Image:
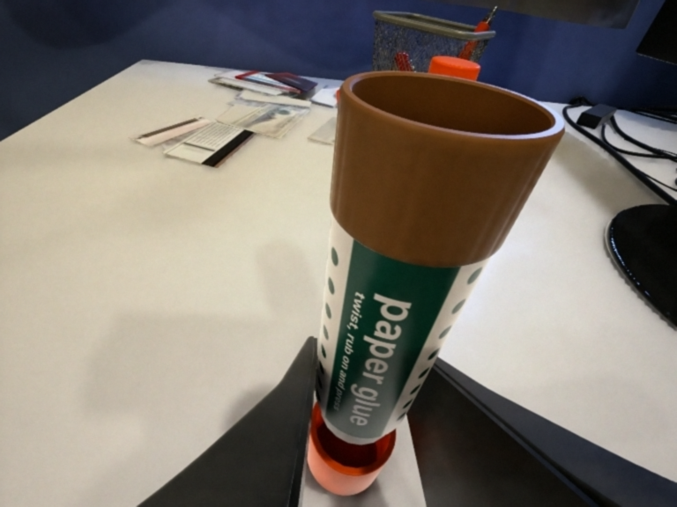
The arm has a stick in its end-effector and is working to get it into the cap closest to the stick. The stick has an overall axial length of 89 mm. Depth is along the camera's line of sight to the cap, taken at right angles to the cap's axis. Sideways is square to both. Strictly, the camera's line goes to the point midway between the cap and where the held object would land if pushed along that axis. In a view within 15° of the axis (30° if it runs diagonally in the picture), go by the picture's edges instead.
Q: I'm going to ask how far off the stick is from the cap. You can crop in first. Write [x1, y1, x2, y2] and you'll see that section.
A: [160, 147, 520, 507]
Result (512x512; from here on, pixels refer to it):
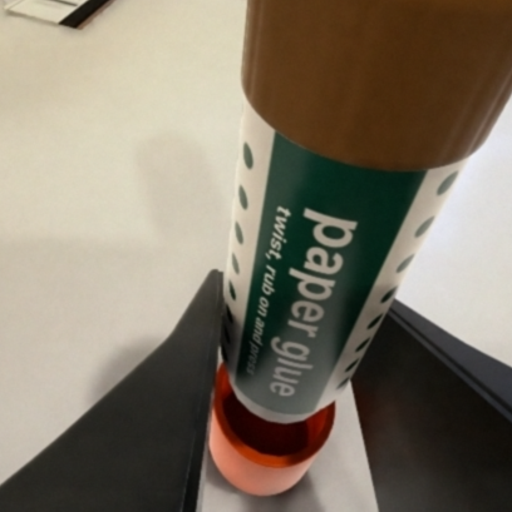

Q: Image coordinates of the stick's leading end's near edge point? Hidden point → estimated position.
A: (261, 418)

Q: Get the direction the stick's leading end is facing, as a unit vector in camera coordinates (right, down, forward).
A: [-0.10, 0.75, 0.65]

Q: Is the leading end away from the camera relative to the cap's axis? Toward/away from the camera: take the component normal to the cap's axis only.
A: Yes

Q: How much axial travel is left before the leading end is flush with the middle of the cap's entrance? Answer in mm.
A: 10.8 mm

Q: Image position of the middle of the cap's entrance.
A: (274, 394)

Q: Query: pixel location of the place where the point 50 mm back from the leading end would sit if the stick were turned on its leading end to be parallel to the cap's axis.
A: (332, 215)

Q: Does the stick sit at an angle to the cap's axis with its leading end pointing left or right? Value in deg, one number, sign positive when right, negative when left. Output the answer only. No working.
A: 1

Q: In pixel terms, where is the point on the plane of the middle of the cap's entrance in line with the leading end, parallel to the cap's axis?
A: (273, 384)

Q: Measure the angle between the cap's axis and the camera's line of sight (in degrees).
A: 22°

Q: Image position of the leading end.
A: (280, 364)

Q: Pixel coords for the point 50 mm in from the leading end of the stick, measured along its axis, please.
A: (325, 212)

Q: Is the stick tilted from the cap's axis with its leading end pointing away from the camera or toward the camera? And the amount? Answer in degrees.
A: 0°
